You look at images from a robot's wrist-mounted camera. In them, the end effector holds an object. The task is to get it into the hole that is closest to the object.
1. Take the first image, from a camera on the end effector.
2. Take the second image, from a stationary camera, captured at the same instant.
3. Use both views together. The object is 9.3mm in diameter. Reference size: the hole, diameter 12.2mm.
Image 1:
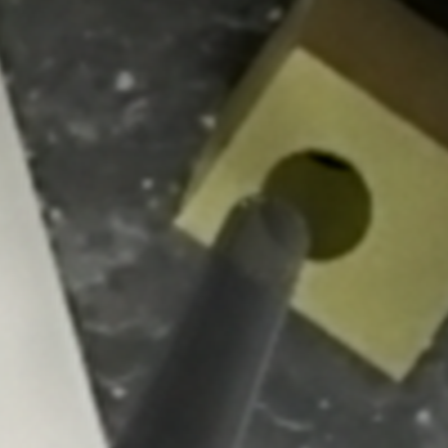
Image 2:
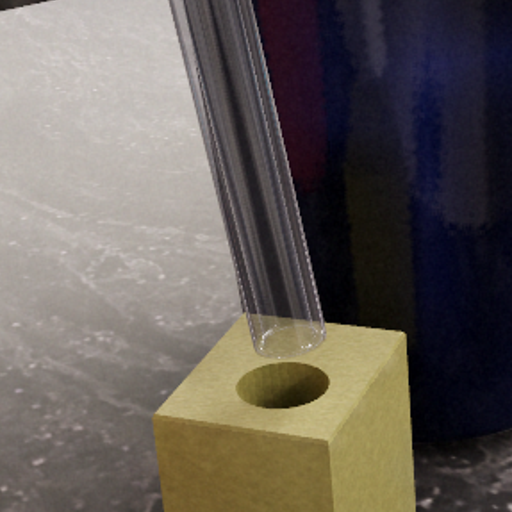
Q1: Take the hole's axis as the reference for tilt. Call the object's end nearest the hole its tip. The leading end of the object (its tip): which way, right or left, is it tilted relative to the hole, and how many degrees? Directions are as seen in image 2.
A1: Right, 7°

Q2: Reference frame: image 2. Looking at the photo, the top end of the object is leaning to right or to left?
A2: left
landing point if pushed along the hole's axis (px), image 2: (295, 400)
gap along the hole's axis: 8.6 mm
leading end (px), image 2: (290, 340)
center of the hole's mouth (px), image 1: (315, 205)
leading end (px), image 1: (264, 239)
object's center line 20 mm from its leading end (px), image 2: (256, 197)
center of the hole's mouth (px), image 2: (282, 384)
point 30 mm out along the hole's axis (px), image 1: (285, 309)
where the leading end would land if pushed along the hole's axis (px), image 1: (273, 211)

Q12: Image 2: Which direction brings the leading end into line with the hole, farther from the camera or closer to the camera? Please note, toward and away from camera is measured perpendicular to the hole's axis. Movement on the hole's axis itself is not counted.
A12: farther

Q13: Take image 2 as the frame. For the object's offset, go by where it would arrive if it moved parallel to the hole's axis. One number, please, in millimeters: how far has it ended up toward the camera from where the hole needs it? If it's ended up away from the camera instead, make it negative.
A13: +4.4 mm
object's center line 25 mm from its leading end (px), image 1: (241, 295)

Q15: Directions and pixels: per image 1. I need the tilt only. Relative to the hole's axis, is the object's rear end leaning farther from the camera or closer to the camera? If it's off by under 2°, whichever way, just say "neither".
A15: closer

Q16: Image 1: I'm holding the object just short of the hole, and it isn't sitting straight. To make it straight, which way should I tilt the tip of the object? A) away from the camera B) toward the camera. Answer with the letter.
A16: B
